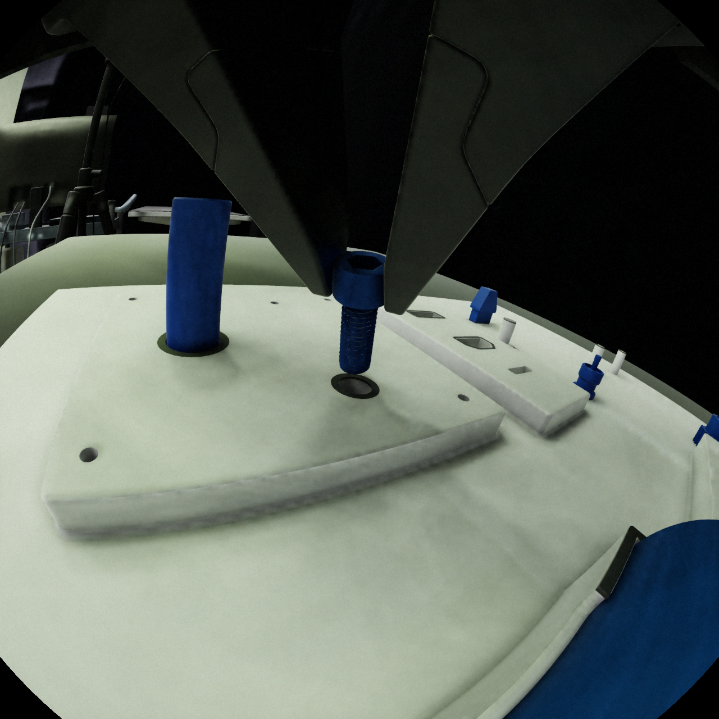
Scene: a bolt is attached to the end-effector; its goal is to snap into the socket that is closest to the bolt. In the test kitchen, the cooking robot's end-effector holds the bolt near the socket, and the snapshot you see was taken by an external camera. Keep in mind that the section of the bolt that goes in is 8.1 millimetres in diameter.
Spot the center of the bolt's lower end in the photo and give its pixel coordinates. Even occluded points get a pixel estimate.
(354, 363)
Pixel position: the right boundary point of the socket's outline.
(372, 389)
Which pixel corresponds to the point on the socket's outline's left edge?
(338, 381)
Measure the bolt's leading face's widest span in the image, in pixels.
31 px
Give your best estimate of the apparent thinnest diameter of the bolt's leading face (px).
21 px
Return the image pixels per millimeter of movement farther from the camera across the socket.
1.8
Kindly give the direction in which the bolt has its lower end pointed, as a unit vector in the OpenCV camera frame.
[-0.08, 0.75, 0.66]
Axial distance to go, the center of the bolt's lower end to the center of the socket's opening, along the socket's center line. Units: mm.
5 mm
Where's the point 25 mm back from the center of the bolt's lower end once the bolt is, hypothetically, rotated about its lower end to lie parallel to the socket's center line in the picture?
(375, 268)
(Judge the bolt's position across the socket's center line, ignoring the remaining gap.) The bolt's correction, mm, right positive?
1 mm
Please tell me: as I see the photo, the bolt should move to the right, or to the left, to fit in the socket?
To the right
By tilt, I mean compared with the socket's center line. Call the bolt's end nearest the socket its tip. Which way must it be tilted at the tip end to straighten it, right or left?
left
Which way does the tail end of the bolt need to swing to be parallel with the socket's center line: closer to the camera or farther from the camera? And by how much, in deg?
farther, 18 degrees
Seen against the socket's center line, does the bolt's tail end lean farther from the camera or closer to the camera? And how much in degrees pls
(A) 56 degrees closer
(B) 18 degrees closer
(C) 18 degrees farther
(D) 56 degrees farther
B
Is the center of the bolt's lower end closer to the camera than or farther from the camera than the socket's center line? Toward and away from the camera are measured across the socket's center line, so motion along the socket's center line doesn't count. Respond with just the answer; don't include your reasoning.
farther
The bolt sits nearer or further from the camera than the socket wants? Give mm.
Further, 2 mm.
